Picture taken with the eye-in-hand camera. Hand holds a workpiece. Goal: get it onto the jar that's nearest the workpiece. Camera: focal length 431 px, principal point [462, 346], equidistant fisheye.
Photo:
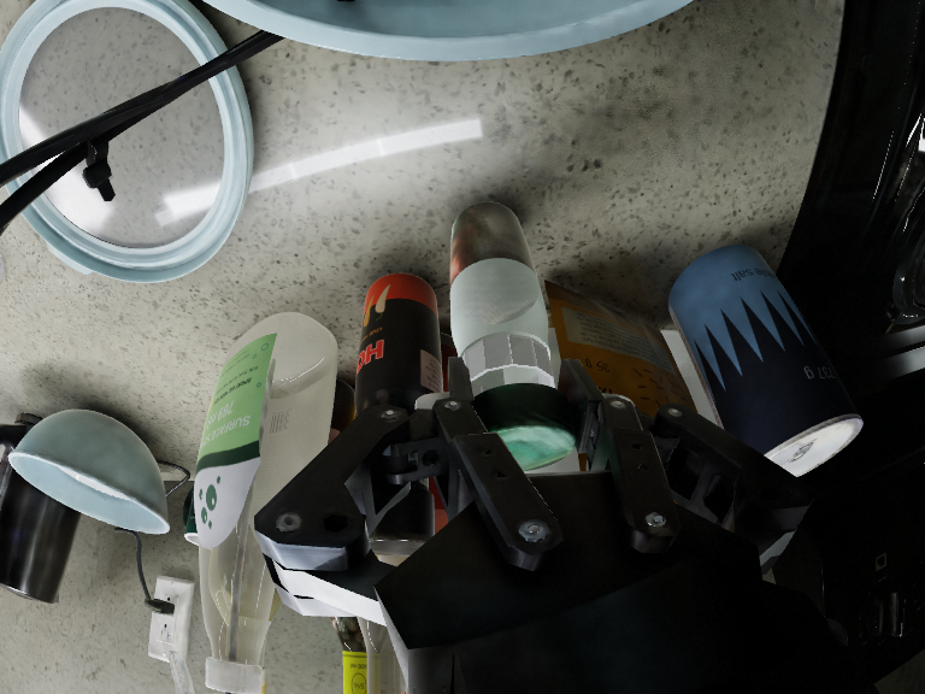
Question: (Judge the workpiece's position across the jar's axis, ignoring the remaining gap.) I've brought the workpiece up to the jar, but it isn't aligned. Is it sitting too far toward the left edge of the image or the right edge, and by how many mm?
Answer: The right edge, 2.0 mm

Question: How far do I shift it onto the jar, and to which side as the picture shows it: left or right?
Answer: 2.0 mm to the left

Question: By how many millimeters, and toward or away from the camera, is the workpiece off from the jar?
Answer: 6.5 mm away from the camera.

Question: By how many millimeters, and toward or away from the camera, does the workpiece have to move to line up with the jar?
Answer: 6.5 mm toward the camera.
